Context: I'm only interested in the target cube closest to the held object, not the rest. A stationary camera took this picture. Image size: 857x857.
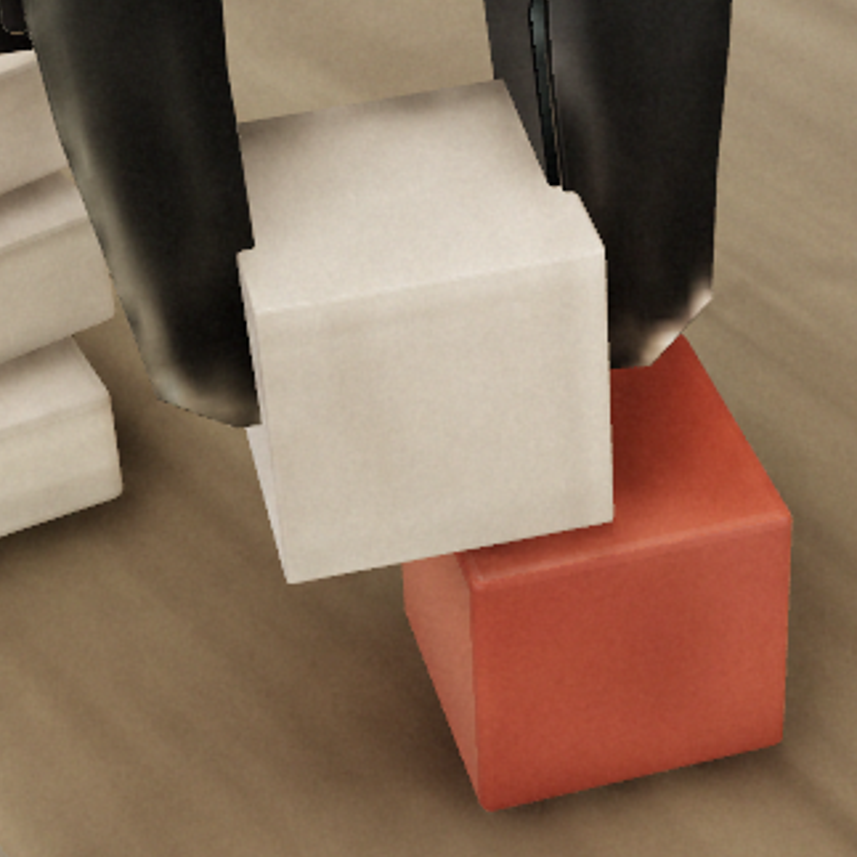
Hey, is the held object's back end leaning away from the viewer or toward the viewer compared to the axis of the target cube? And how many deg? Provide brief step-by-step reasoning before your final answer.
Leading end at (417, 453)
20 mm back along its center line: (401, 269)
If it were straight, that would be at (405, 270)
The difference has a component of 0.9 px away from the viewer
At about 6.81 px/mm, that's 0.9 / 6.81 = 0.1 mm
Its back end leans asin(0.1 / 20) = 0° that way
Final answer: 0°
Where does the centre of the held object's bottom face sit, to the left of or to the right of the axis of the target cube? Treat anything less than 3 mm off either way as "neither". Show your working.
Leading end at (417, 453), target cube at (584, 448)
Gap along the axis ≈ 0.6 mm
Pushed straight on, it lands at (417, 458)
Its miss has a component of 167.2 px to the left
Scale that way ≈ 11.22 px/mm
Offset = 167.2 / 11.22 = 14.9 mm
Final answer: left
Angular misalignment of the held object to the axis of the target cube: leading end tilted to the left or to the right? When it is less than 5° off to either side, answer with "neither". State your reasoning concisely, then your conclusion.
Leading end at (417, 453)
20 mm back along its center line: (401, 269)
If it were straight, that would be at (405, 270)
The difference has a component of 4.2 px to the left
At about 11.8 px/mm, that's 4.2 / 11.8 = 0.4 mm
Its back end leans asin(0.4 / 20) = 1° that way, so its leading end points to the right
Final answer: neither
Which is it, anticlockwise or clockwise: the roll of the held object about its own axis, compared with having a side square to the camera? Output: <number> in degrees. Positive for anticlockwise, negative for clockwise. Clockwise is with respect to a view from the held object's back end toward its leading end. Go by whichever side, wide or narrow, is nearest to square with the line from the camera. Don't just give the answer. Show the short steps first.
Across its leading end, its midline runs from (259, 483) to (572, 424)
Square to the camera, that would run from (257, 467) to (576, 439)
So it's rolled about 9° anticlockwise
Final answer: 9
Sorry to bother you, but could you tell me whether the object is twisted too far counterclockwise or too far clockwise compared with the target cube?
Clockwise
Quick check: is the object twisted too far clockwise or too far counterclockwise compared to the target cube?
clockwise
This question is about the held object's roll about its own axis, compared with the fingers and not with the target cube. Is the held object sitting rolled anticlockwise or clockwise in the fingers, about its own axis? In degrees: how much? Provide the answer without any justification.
anticlockwise, 1°
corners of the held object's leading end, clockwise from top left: (234, 388), (533, 334), (615, 523), (287, 587)
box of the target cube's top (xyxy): [386, 326, 797, 586]
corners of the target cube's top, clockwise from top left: (386, 386), (685, 326), (797, 514), (470, 586)
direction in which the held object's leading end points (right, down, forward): [0.06, 0.82, 0.57]
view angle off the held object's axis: 51°
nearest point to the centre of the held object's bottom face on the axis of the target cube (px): (584, 443)
